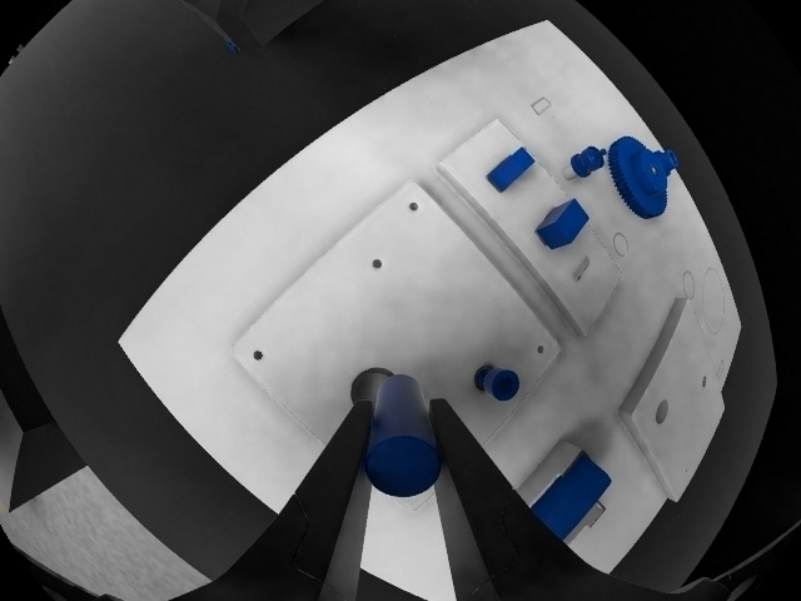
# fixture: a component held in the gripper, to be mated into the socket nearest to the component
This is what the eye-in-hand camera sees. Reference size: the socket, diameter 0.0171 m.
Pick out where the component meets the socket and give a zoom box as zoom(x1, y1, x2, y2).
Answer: zoom(340, 300, 510, 470)
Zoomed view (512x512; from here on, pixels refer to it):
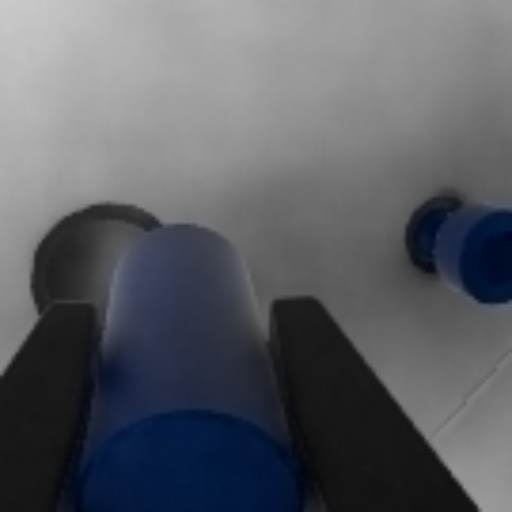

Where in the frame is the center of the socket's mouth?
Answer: [108, 280]

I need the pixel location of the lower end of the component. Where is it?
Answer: [181, 287]

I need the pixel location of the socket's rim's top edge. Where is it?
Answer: [107, 218]

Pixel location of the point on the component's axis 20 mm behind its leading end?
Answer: [184, 354]

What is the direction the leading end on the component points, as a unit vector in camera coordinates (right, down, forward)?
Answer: [-0.01, -0.04, 1.00]

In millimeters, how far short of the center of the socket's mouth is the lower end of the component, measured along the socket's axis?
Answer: Unclear when looking along the axis: about 15 to 30 mm. A side view would help.

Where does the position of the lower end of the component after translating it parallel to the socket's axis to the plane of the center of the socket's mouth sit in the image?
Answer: [156, 256]

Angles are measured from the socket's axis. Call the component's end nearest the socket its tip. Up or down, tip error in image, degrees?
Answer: Up 6°

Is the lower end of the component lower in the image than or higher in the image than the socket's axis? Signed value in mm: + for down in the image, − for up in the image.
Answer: -3.2

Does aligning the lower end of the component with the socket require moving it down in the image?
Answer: yes

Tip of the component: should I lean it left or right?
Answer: Left.

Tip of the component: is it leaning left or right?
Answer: Right.

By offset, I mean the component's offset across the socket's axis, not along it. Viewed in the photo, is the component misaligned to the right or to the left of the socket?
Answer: Right

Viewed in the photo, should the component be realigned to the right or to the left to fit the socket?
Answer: Left
